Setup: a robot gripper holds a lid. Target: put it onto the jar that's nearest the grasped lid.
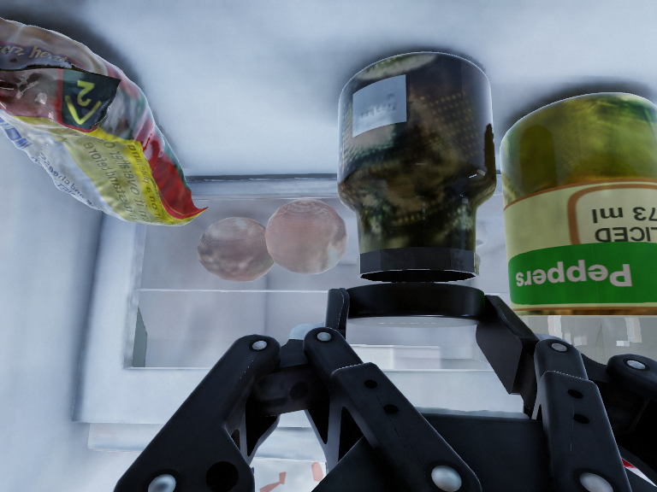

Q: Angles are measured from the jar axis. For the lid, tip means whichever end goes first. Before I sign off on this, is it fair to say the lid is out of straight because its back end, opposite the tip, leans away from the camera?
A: No

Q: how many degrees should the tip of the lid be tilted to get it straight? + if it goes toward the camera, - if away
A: +4.4°

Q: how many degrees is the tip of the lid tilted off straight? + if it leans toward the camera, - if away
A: -4.4°

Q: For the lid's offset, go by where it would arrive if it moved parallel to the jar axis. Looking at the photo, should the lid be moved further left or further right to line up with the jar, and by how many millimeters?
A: Further right, 2.8 mm

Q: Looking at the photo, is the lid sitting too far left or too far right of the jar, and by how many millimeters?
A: Too far left, 2.8 mm
